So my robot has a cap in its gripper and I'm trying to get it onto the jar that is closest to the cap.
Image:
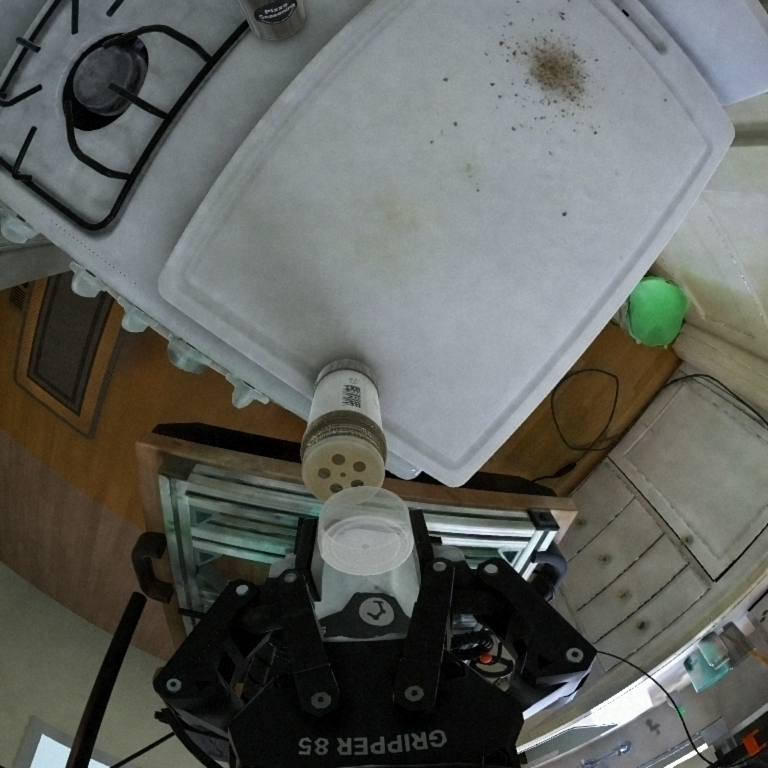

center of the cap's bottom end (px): (364, 520)
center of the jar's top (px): (343, 475)
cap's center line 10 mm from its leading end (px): (365, 535)
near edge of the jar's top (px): (341, 438)
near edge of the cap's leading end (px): (364, 485)
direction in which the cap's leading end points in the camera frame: [-0.07, -0.42, 0.90]
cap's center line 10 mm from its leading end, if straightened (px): (365, 534)
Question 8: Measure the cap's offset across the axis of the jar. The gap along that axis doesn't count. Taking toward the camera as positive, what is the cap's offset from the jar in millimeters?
-22 mm
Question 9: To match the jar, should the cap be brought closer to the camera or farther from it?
Closer
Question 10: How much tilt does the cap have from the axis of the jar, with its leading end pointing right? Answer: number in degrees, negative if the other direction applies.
1
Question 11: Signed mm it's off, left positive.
-10 mm
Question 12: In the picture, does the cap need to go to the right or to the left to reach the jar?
It needs to go to the left.
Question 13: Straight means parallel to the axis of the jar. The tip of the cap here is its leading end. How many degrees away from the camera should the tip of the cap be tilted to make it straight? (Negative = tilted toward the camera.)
3°
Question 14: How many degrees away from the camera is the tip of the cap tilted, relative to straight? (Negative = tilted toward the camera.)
-3°
